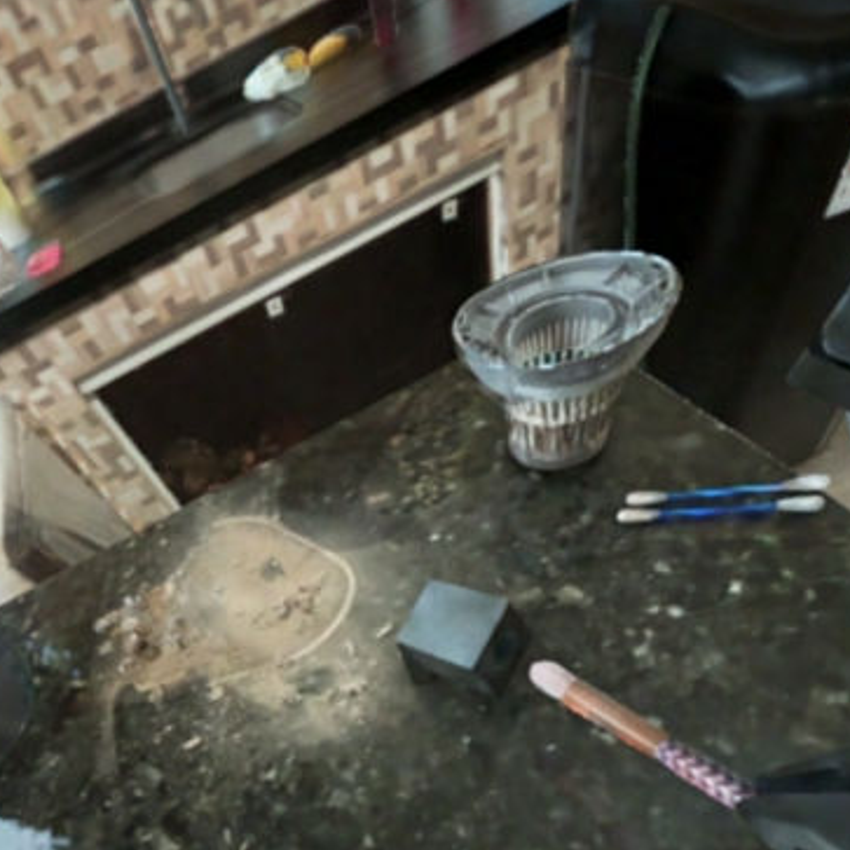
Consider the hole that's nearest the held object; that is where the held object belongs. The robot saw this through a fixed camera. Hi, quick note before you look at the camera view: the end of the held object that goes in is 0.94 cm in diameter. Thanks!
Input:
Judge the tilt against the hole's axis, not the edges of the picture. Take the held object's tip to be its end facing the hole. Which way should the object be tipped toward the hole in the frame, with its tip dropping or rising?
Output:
dropping
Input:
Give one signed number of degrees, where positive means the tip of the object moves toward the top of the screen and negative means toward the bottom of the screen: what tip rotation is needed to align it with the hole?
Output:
-12
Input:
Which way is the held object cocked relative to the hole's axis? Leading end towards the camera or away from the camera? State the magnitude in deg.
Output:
Away, 2°
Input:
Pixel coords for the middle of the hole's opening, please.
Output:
[505, 650]
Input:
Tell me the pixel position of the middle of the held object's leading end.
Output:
[533, 667]
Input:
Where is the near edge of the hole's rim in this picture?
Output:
[495, 647]
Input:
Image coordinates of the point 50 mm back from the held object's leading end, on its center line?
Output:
[674, 754]
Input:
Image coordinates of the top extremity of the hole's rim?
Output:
[512, 631]
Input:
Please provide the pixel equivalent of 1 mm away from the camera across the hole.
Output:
1.4
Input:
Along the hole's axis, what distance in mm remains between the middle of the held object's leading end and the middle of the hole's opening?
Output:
13 mm
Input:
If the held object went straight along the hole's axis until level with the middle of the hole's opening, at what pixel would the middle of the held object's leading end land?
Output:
[501, 656]
